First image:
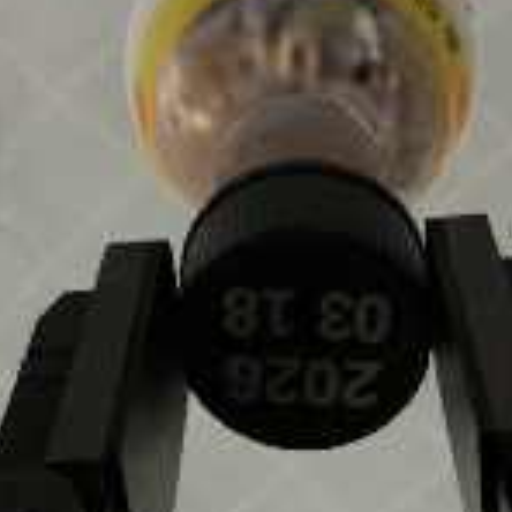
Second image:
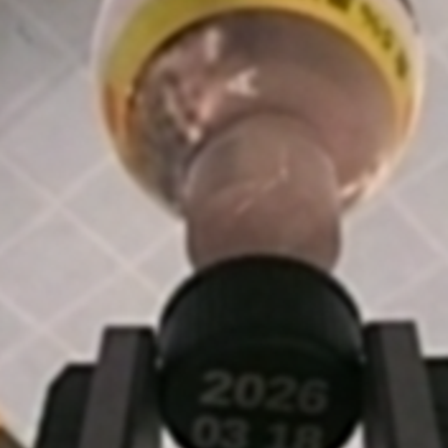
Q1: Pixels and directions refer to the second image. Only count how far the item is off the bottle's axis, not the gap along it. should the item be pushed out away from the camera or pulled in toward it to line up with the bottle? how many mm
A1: pulled in toward the camera, 3.2 mm
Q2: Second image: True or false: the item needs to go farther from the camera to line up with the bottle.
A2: False
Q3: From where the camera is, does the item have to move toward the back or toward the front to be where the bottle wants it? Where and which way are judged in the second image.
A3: front
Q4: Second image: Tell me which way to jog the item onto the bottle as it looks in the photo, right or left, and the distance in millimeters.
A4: Right, 0.7 millimeters
